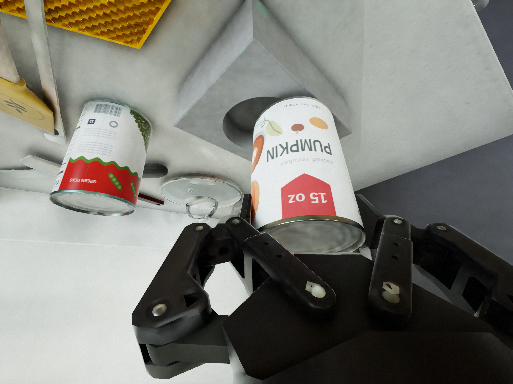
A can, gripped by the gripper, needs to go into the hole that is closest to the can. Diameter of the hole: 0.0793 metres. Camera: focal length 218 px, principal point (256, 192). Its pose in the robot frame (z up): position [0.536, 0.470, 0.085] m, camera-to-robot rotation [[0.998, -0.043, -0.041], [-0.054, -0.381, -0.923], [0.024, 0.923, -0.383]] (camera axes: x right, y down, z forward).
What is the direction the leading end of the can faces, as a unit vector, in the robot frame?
[0.03, -0.21, -0.98]

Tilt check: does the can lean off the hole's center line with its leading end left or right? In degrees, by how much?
1° right

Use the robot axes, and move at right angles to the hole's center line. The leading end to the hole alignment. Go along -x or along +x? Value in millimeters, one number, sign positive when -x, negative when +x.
28.3

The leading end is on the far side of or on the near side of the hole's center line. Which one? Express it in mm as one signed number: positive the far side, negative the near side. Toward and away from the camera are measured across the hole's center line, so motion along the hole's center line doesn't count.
-3.2

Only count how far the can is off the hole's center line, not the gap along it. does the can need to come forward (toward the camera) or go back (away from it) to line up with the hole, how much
back, 3.2 mm

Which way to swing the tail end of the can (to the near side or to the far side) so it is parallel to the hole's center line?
far side

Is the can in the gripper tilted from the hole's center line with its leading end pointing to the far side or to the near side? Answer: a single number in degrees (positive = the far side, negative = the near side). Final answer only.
12

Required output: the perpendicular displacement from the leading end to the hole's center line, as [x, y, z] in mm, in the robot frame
[-28.3, -5.5, 0.0]

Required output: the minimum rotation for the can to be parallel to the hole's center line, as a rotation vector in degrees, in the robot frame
[12, 2, 0]

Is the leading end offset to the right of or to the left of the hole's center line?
right

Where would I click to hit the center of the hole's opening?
(262, 127)

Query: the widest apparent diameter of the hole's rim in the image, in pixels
80

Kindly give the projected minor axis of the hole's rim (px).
53

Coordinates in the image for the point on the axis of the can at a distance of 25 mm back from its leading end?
(294, 150)

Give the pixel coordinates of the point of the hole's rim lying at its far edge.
(266, 150)

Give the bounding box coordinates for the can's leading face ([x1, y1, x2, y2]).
[253, 95, 333, 158]

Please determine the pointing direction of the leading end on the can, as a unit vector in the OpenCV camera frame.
[0.02, -0.82, 0.57]

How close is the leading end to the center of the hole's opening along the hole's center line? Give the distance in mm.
10.9 mm

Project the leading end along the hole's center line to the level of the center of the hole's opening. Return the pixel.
(291, 122)
